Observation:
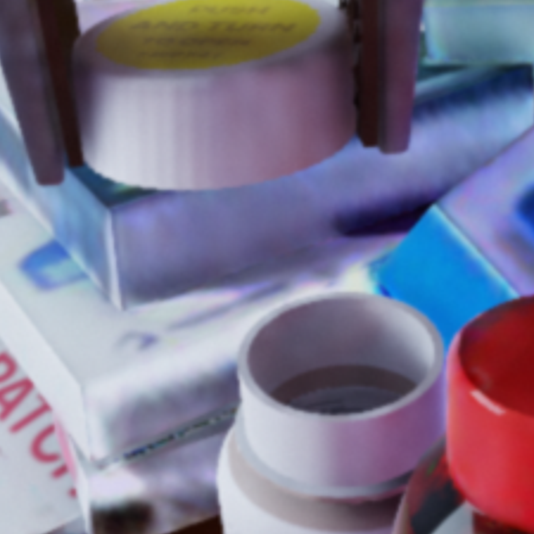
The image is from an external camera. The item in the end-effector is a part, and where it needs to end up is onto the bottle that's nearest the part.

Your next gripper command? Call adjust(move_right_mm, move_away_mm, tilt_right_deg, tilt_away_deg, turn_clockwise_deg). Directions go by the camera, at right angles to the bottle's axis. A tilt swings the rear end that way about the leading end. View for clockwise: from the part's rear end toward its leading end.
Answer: adjust(14.1, 5.7, 0, -11, 0)
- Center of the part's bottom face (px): x=218, y=134
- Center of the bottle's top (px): x=339, y=353
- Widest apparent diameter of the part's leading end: 277 px
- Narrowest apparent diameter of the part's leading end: 101 px
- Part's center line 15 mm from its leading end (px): x=207, y=30
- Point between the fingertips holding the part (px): x=214, y=95
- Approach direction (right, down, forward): [0.17, 0.80, 0.58]
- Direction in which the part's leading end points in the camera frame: [0.14, 0.90, 0.42]
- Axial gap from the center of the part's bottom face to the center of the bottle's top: 45.0 mm
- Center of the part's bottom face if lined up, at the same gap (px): x=319, y=101
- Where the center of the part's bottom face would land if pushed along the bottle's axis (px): x=247, y=386
